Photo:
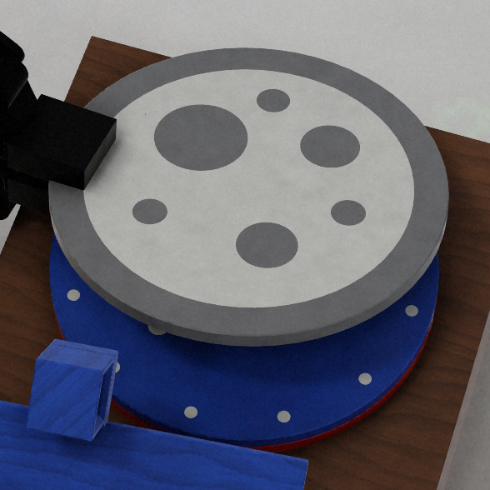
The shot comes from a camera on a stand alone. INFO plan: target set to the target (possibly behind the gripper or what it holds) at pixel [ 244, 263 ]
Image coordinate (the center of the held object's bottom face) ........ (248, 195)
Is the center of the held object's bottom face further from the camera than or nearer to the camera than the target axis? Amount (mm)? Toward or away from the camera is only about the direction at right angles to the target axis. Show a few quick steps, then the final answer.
Leading end at (248, 195), target at (244, 263)
Gap along the axis ≈ 18.0 mm
Pushed straight on, it lands at (246, 234)
Its miss has a component of 29.2 px further from the camera
Scale that way ≈ 3.66 px/mm
Offset = 29.2 / 3.66 = 8.0 mm
So: 8.0 mm further
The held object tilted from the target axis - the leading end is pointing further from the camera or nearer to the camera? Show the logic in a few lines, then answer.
Leading end at (248, 195)
10 mm back along its center line: (249, 164)
If it were straight, that would be at (249, 172)
The difference has a component of 8.2 px further from the camera
At about 3.74 px/mm, that's 8.2 / 3.74 = 2.2 mm
Its top leans asin(2.2 / 10) = 13° that way, so its leading end points nearer to the camera
So: nearer
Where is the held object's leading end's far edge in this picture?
(254, 59)
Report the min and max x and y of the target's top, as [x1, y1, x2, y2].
[49, 100, 439, 440]
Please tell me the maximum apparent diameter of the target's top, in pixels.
390
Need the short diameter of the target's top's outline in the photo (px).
338
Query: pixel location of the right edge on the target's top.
(440, 272)
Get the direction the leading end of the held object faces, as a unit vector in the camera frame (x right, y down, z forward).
[-0.01, 0.66, 0.75]
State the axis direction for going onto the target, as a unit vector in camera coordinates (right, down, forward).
[-0.01, 0.48, 0.88]
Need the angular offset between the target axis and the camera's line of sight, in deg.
30
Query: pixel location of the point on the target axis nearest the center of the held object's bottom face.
(246, 224)
